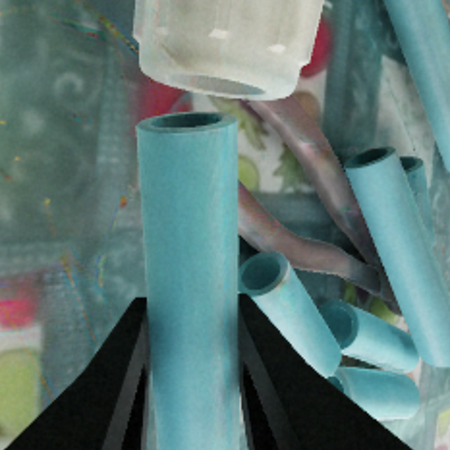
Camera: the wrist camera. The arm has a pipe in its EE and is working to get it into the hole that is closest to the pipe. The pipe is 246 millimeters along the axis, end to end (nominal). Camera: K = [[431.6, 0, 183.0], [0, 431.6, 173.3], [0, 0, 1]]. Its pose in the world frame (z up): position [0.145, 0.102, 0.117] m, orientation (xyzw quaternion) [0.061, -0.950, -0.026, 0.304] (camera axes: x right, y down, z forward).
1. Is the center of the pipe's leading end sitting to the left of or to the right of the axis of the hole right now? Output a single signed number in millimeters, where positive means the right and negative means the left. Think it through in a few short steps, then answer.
Leading end at (186, 117), hole at (215, 86)
Gap along the axis ≈ 8.6 mm
Pushed straight in, it lands at (193, 75)
Its miss has a component of 23.4 px to the left
Scale that way ≈ 4.65 px/mm
Offset = 23.4 / 4.65 = 5.0 mm
Answer: -5.0

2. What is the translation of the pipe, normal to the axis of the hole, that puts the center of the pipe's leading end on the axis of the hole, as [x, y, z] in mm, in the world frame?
[-9.3, -0.2, -4.2]

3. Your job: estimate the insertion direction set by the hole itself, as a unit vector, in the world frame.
[0.00, -1.00, 0.05]

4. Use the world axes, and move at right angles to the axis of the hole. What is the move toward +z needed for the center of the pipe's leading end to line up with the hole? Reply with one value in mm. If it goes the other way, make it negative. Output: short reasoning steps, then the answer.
Move to the right ≈ 5.0 mm, along [-0.81, 0.03, 0.59]
Move away from the viewer ≈ 8.9 mm, along [-0.59, -0.04, -0.80]
z: 5.0 × 0.59 + 8.9 × -0.8 = -4.2 mm
Answer: -4.2

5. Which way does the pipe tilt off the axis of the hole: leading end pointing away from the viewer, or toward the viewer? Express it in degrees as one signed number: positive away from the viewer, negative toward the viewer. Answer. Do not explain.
-13

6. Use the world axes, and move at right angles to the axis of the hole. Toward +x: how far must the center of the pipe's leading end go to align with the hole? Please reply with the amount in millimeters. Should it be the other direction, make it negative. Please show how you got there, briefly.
Move to the right ≈ 5.0 mm, along [-0.81, 0.03, 0.59]
Move away from the viewer ≈ 8.9 mm, along [-0.59, -0.04, -0.80]
x: 5.0 × -0.81 + 8.9 × -0.59 = -9.3 mm
Answer: -9.3

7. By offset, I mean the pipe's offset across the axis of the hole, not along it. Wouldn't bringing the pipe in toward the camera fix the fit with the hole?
No

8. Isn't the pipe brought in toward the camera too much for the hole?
Yes
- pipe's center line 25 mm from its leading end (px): (190, 229)
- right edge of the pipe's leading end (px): (238, 116)
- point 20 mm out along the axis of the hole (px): (201, 173)
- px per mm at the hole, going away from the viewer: 0.7
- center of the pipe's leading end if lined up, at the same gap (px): (209, 124)
